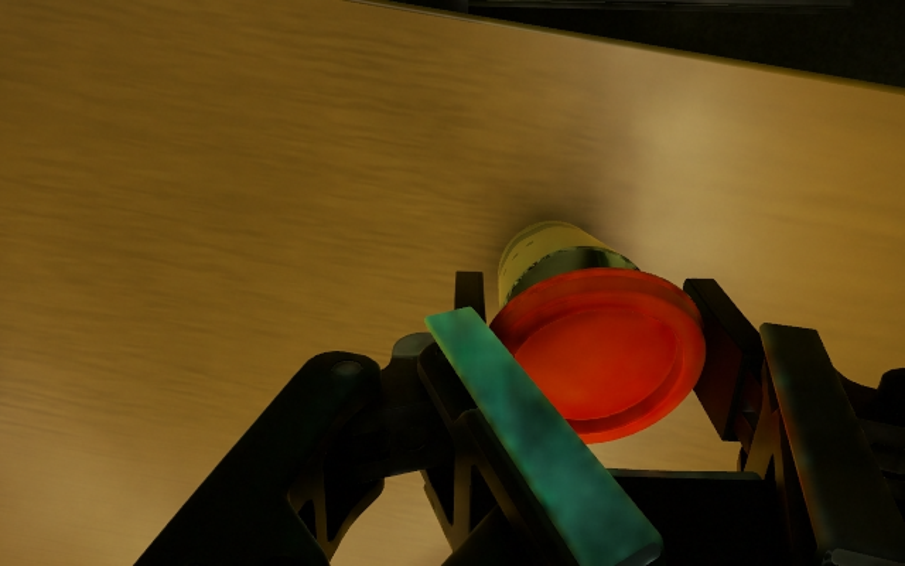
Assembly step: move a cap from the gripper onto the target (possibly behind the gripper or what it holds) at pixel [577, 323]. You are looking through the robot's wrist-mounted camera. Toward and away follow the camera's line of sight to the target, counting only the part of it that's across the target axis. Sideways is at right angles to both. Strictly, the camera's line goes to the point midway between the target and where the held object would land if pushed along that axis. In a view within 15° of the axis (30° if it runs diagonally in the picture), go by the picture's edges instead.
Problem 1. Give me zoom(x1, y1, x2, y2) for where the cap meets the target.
zoom(400, 100, 790, 490)
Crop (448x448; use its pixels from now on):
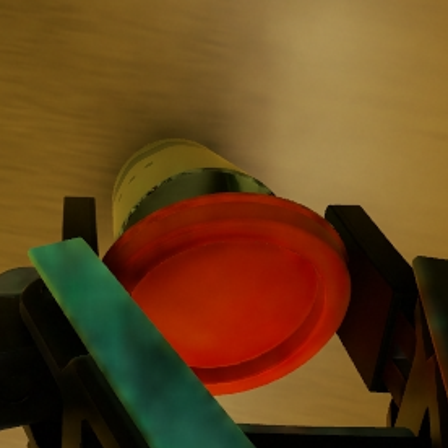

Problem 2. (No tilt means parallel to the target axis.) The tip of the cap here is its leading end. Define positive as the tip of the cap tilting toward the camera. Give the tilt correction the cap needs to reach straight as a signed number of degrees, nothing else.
-21.0

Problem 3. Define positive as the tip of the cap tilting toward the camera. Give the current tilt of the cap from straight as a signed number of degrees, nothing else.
21.0

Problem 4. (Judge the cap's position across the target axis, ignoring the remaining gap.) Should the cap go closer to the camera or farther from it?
Farther

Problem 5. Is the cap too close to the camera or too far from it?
Too close

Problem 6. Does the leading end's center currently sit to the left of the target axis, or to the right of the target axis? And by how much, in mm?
0 mm
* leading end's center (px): [216, 290]
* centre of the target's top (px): [203, 256]
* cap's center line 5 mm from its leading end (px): [221, 308]
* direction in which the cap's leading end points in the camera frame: [-0.01, -0.61, 0.79]
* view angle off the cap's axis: 45.2°
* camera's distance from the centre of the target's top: 19.6 cm
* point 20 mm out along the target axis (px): [215, 286]
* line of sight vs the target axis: 21.3°
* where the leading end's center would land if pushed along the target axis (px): [195, 237]
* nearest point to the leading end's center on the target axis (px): [225, 313]
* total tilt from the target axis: 21.7°
